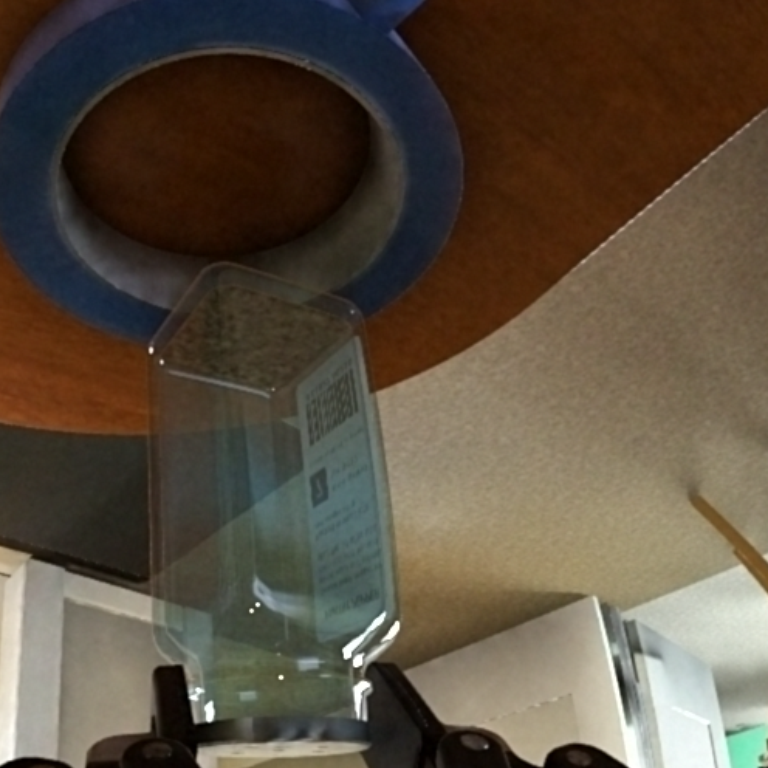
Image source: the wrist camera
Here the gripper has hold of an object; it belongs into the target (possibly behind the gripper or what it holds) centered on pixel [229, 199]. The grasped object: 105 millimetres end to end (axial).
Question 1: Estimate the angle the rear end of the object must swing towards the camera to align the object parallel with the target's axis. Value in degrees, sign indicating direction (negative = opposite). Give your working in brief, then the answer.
Leading end at [250, 323]
50 mm back along its center line: [264, 504]
If it were straight, that would be at [271, 483]
The difference has a component of 23.9 px farther from the camera
At about 2.56 px/mm, that's 23.9 / 2.56 = 9.3 mm
Its rear end leans asin(9.3 / 50) = 11° that way, so its leading end points closer to the camera
So: 11
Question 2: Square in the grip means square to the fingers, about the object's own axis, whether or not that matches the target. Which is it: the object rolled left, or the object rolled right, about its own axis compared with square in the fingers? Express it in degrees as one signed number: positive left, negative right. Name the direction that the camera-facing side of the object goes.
-21
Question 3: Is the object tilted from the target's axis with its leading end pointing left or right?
right
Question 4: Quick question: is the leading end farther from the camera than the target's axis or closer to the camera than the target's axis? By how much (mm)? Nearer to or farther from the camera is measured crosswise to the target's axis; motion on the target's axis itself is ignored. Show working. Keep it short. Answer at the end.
Leading end at [250, 323], target at [229, 199]
Gap along the axis ≈ 8.6 mm
Pushed straight in, it lands at [247, 301]
Its miss has a component of 104.2 px farther from the camera
Scale that way ≈ 3.14 px/mm
Offset = 104.2 / 3.14 = 33.2 mm
So: 33.2 mm farther
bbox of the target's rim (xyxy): [57, 52, 397, 316]
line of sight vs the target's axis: 34 deg
